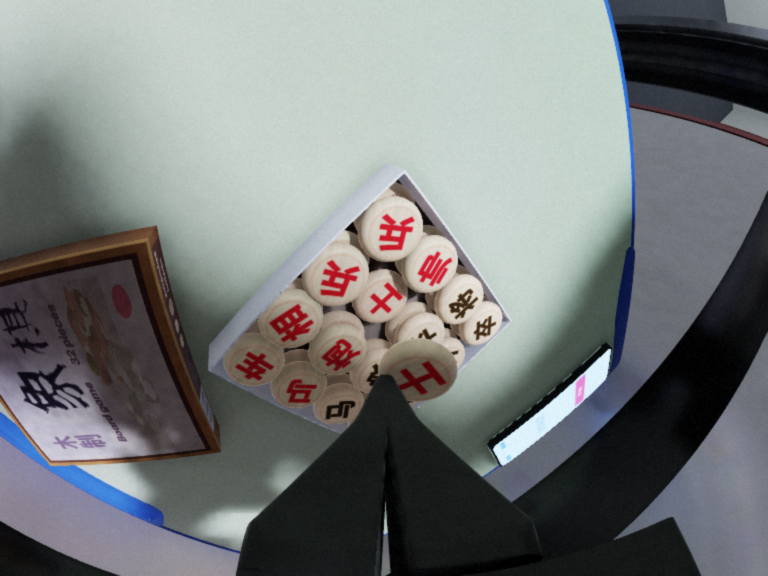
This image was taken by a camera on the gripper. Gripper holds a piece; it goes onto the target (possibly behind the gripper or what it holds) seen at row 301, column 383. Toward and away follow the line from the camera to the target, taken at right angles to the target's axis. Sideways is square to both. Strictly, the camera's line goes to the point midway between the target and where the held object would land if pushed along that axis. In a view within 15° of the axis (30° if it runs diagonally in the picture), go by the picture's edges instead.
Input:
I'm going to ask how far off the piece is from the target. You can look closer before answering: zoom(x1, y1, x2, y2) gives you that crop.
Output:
zoom(240, 250, 460, 470)
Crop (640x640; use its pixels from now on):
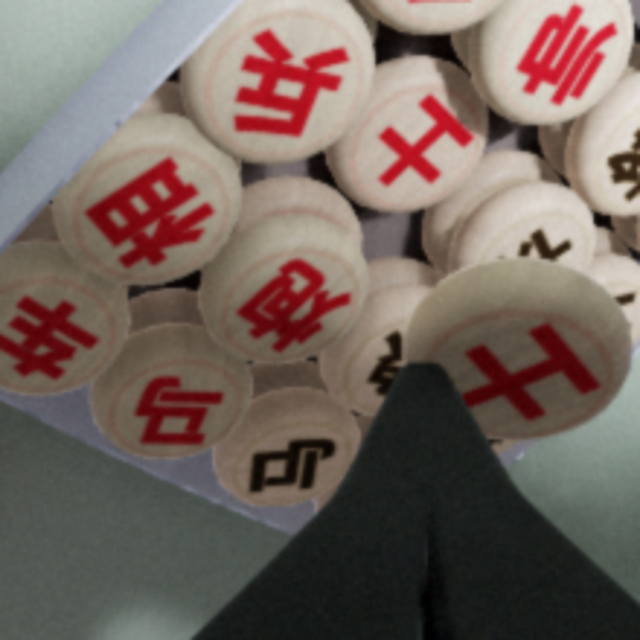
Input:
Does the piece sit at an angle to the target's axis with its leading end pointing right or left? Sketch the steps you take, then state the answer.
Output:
Leading end at (517, 329)
10 mm back along its center line: (517, 391)
If it were straight, that would be at (556, 384)
The difference has a component of 35.7 px left
At about 8.91 px/mm, that's 35.7 / 8.91 = 4.0 mm
Its rear end leans asin(4.0 / 10) = 24° that way, so its leading end points right
Answer: Right
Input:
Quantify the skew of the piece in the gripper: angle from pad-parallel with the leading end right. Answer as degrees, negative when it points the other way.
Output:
4
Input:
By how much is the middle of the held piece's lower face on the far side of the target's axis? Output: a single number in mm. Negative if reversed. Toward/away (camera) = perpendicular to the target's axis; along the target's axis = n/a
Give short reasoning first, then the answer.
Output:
Leading end at (517, 329), target at (417, 148)
Gap along the axis ≈ 43.5 mm
Pushed straight on, it lands at (389, 148)
Its miss has a component of 16.9 px closer to the camera
Scale that way ≈ 5.16 px/mm
Offset = 16.9 / 5.16 = 3.3 mm
Answer: -3.3
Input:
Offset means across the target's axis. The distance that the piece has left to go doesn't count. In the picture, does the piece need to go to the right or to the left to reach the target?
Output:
It needs to go to the right.
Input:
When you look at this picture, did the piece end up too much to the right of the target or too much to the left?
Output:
left
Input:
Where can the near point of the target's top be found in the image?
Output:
(378, 94)
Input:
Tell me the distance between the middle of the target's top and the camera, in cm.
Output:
15.4 cm
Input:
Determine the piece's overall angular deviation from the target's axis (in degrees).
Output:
26 degrees
